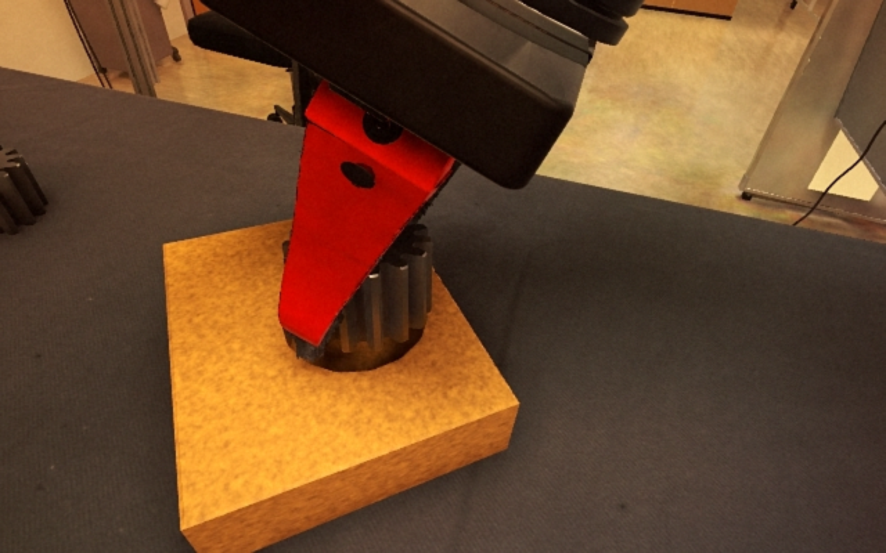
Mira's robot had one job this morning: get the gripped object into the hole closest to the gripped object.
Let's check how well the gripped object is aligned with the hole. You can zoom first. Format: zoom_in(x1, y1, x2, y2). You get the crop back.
zoom_in(230, 200, 510, 480)
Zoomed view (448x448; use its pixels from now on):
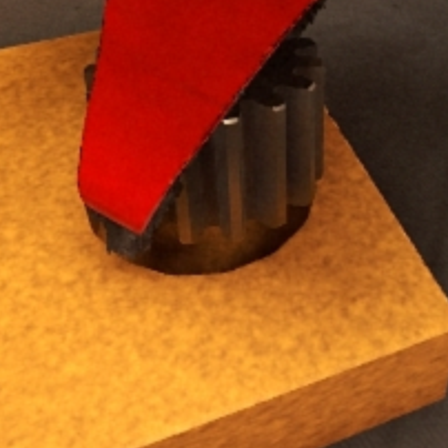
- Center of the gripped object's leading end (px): [214, 173]
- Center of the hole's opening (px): [202, 182]
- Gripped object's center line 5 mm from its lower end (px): [213, 152]
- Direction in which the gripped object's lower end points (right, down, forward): [-0.03, 0.85, 0.53]
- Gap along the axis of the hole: 4.3 mm
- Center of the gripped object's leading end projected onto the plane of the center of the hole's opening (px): [215, 188]
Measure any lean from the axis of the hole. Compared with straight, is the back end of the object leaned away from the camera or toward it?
Away from the camera
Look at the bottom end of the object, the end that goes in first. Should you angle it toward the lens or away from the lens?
away
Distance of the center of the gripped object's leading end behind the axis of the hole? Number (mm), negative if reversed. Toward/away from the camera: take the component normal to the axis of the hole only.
-2.0
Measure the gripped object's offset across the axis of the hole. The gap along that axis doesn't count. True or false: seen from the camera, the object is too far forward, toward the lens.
True
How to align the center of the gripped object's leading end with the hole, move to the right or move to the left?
Left
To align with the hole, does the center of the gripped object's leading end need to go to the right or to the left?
Left
